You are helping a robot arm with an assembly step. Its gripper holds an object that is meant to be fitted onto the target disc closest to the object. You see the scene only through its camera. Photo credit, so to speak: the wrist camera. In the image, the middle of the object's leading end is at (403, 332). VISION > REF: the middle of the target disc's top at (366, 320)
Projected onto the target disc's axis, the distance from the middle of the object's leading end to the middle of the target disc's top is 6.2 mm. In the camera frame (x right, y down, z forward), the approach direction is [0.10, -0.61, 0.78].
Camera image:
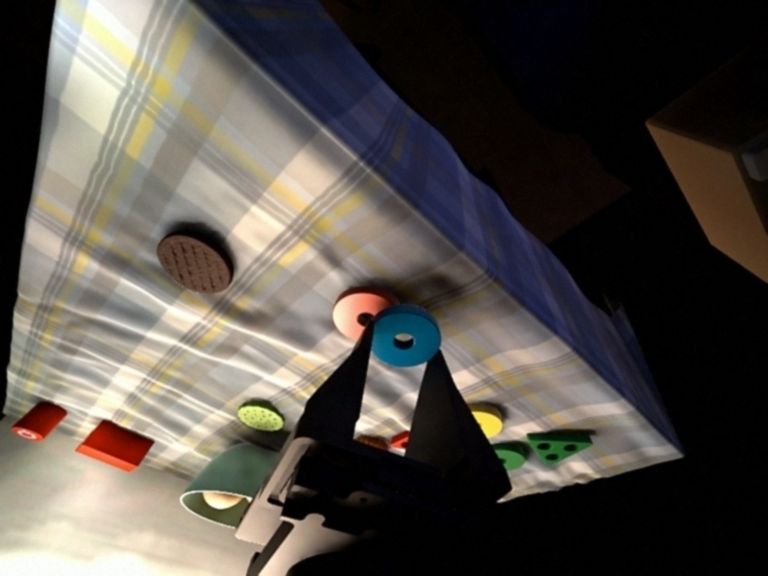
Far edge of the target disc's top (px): (364, 343)
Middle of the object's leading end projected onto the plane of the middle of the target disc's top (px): (404, 325)
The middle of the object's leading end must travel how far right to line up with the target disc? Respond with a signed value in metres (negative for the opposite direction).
-0.0242
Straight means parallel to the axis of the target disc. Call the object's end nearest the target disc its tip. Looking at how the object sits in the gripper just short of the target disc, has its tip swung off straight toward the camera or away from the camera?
Its tip has swung 5° away from the camera.
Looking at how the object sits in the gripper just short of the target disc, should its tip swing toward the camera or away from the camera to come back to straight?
Its tip should swing 5° toward the camera.
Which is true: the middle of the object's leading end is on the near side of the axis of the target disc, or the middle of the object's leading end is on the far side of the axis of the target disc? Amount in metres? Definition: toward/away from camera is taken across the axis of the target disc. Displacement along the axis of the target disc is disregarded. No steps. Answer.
Far side, 0.0006 m
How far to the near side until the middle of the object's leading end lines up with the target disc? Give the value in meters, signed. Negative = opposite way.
+0.0006
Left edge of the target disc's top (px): (331, 315)
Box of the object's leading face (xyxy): [367, 303, 440, 358]
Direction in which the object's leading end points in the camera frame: [0.06, -0.55, 0.83]
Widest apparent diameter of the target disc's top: 70 px
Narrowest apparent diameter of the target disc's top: 50 px
